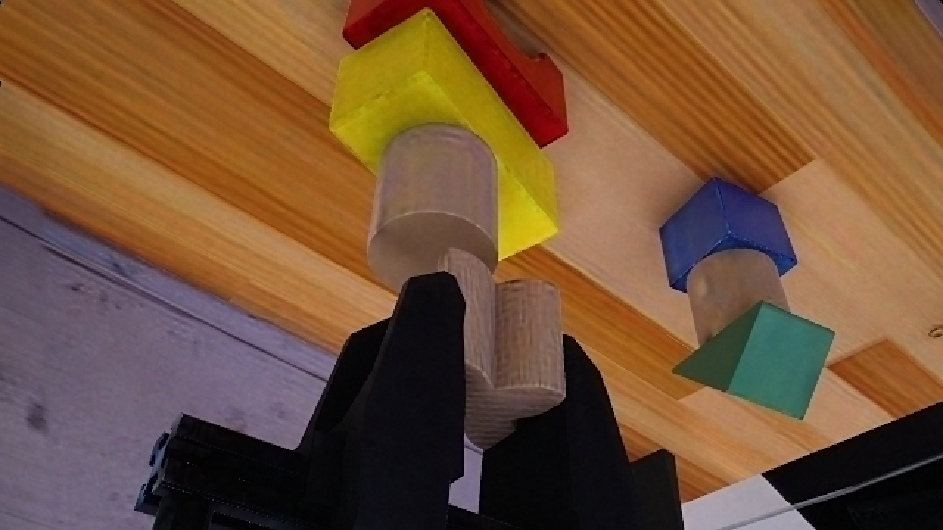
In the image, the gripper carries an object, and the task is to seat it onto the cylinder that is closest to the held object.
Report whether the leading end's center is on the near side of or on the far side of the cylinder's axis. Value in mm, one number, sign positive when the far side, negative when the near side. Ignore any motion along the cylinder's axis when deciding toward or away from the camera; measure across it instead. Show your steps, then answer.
Leading end at [478, 303], cylinder at [432, 259]
Gap along the axis ≈ 15.7 mm
Pushed straight on, it lands at [479, 246]
Its miss has a component of 14.5 px to the near side
Scale that way ≈ 3.2 px/mm
Offset = 14.5 / 3.2 = 4.5 mm
So: -4.5
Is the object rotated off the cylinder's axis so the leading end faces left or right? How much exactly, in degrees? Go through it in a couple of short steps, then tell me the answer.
Leading end at [478, 303]
20 mm back along its center line: [476, 388]
If it were straight, that would be at [477, 387]
The difference has a component of 1.3 px left
At about 5.47 px/mm, that's 1.3 / 5.47 = 0.2 mm
Its tail end leans asin(0.2 / 20) = 1° that way, so its leading end points right
So: 1 deg right
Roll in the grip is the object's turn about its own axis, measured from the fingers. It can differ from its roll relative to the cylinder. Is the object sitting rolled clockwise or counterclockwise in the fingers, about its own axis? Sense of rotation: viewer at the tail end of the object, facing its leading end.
Counterclockwise
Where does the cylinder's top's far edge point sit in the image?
[432, 302]
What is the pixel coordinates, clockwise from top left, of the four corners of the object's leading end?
[447, 244], [566, 284], [506, 353], [396, 321]
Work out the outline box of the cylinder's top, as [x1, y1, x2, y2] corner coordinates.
[366, 211, 498, 301]
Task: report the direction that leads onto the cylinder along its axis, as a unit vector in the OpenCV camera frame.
[0.02, -0.74, 0.68]
